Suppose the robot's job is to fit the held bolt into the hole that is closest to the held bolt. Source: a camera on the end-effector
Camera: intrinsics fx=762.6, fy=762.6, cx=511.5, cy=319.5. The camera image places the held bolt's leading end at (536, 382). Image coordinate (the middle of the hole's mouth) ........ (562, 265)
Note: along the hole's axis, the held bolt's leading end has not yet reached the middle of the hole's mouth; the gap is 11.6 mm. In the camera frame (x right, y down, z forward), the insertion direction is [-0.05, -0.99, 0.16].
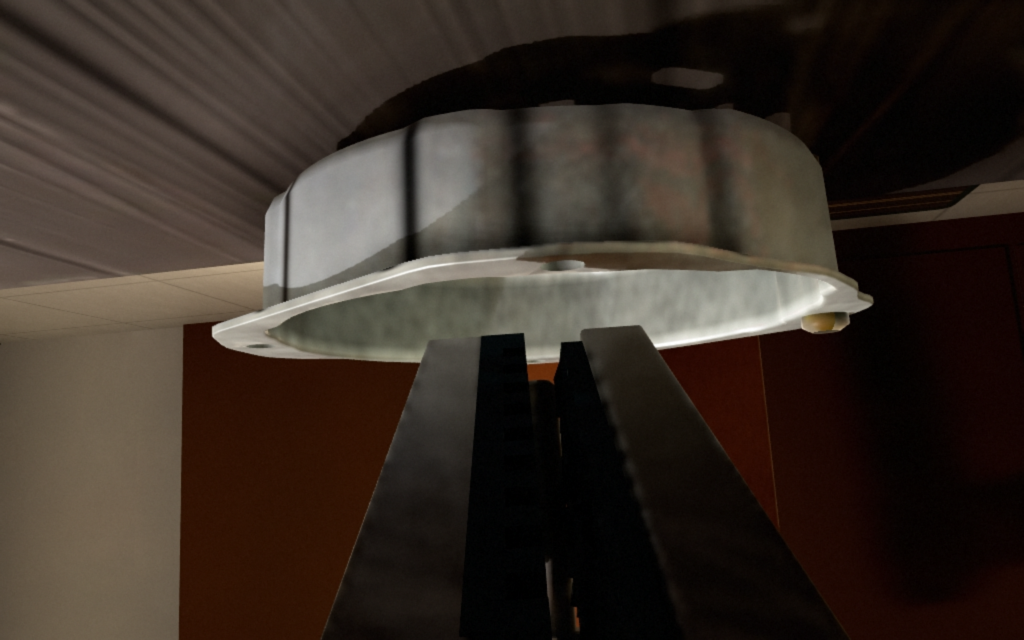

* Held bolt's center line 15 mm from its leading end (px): (547, 528)
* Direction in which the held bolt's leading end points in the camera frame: [-0.07, -0.97, 0.25]
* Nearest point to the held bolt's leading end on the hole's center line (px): (570, 377)
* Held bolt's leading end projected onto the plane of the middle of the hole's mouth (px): (530, 274)

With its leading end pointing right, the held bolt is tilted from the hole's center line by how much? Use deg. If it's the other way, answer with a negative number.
-1

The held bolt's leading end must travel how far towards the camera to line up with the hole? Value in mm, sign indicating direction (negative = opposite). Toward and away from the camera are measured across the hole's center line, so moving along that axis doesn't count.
3.4

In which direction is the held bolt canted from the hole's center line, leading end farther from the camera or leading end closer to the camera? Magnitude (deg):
5 degrees farther

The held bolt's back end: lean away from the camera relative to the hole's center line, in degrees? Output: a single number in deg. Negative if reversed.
-5
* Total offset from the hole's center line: 4.9 mm
